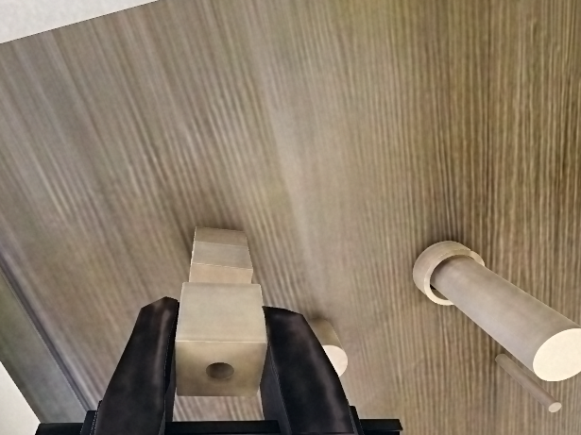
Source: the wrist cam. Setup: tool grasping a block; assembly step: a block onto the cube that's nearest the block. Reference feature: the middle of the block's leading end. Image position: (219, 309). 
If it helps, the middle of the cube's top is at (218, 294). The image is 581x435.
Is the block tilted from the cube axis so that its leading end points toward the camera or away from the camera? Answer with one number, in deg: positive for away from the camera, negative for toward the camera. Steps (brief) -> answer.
Leading end at (219, 309)
20 mm back along its center line: (219, 352)
If it were straight, that would be at (220, 342)
The difference has a component of 11.5 px away from the camera
At about 2.38 px/mm, that's 11.5 / 2.38 = 4.8 mm
Its tail end leans asin(4.8 / 20) = 14° that way, so its leading end points toward the camera
So: -14

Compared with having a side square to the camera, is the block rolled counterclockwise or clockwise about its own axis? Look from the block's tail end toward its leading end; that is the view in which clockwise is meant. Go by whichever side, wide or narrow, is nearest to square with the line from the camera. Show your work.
Across its leading end, its midline runs from (182, 308) to (255, 310)
Square to the camera, that would run from (182, 309) to (255, 308)
So it's rolled about 4° clockwise
So: clockwise

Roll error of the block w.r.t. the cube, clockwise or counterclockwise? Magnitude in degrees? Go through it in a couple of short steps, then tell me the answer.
Across its leading end, its midline runs from (182, 308) to (255, 310)
Matched to the cube, that would run from (182, 306) to (255, 312)
So it's rolled about 4° counterclockwise
So: counterclockwise, 4°

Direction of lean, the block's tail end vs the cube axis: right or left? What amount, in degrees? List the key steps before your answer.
Leading end at (219, 309)
20 mm back along its center line: (219, 352)
If it were straight, that would be at (220, 342)
The difference has a component of 1.2 px left
At about 2.9 px/mm, that's 1.2 / 2.9 = 0.4 mm
Its tail end leans asin(0.4 / 20) = 1° that way, so its leading end points right
So: left, 1°

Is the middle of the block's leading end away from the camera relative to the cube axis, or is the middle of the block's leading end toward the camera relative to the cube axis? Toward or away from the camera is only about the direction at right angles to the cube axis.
toward
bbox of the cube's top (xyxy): [184, 262, 254, 324]
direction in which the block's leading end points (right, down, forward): [-0.05, -0.56, 0.83]

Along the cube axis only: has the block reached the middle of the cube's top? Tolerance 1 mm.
no
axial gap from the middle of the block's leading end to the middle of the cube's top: 27.4 mm
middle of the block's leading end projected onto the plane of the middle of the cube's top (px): (218, 276)
